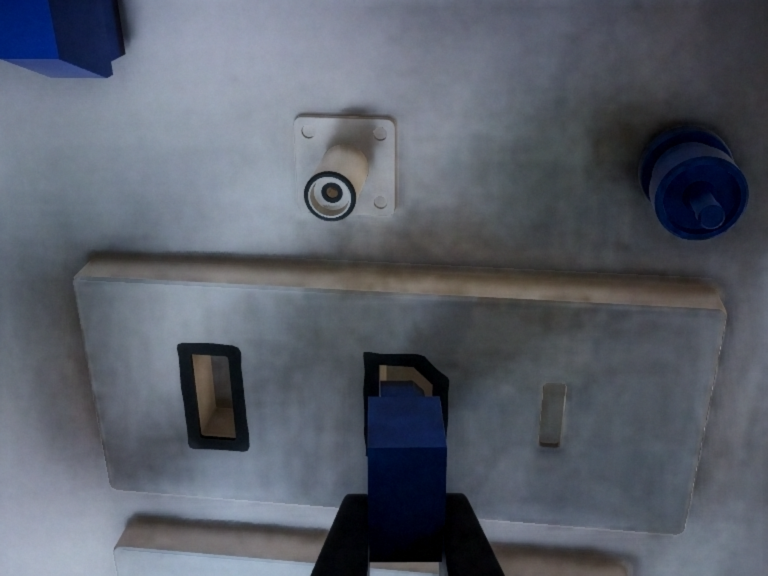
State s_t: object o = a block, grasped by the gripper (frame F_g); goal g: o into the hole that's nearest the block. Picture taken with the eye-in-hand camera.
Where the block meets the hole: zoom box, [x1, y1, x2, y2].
[270, 336, 510, 576]
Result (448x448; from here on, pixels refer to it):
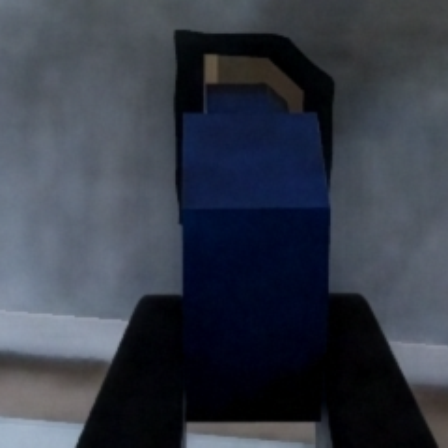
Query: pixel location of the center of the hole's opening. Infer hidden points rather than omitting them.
[252, 135]
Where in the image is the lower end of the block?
[246, 159]
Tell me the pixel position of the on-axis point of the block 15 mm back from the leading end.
[250, 241]
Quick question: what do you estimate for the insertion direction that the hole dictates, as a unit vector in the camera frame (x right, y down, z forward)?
[0.12, -0.44, 0.89]
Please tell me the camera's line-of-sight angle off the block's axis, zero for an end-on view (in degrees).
29
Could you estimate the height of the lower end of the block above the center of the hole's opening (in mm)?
3.9
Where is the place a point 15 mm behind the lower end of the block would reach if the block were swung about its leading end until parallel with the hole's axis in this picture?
[229, 255]
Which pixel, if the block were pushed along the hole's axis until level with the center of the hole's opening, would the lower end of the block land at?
[250, 136]
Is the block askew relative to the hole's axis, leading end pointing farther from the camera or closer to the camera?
farther
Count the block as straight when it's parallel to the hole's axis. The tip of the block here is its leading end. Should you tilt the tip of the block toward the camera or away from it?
toward
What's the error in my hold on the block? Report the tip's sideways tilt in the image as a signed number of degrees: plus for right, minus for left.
-6°
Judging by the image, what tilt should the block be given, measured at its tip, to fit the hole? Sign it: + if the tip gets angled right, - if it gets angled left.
6°
